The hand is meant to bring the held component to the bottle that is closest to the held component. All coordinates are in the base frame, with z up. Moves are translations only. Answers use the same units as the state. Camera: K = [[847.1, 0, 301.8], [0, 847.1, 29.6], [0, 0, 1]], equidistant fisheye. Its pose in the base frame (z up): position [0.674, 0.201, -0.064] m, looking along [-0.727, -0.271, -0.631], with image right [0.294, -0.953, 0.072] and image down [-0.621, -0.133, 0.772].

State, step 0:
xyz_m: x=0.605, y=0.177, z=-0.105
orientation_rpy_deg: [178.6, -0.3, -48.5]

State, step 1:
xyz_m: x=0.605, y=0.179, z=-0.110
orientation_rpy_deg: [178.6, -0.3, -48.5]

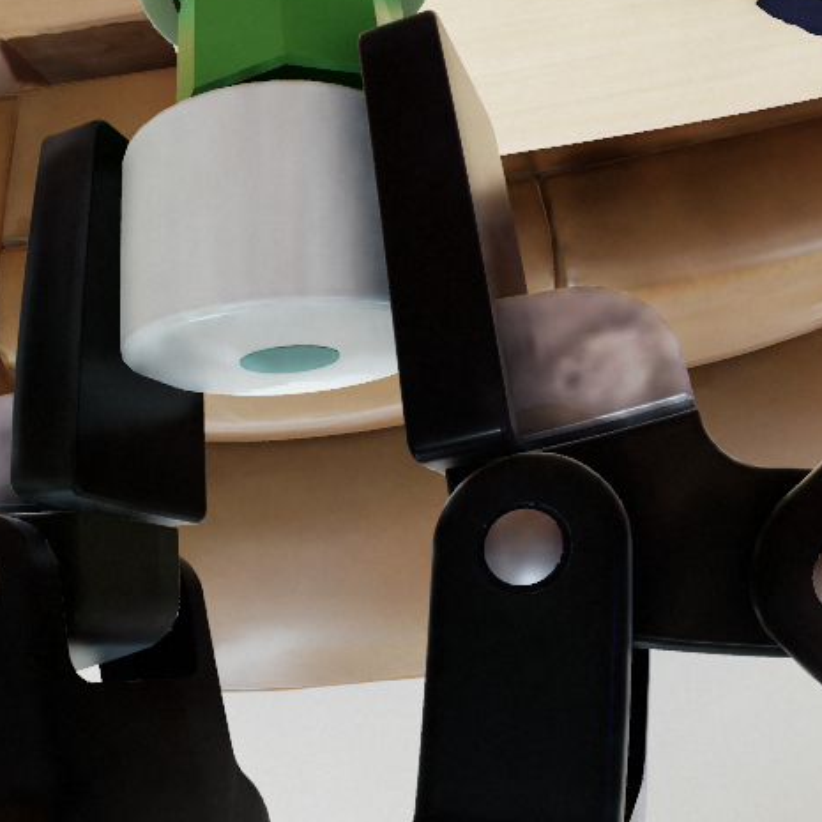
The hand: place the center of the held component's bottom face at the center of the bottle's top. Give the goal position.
x=0.608, y=0.177, z=-0.112
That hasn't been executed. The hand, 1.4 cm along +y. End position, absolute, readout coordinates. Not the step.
x=0.605, y=0.193, z=-0.110
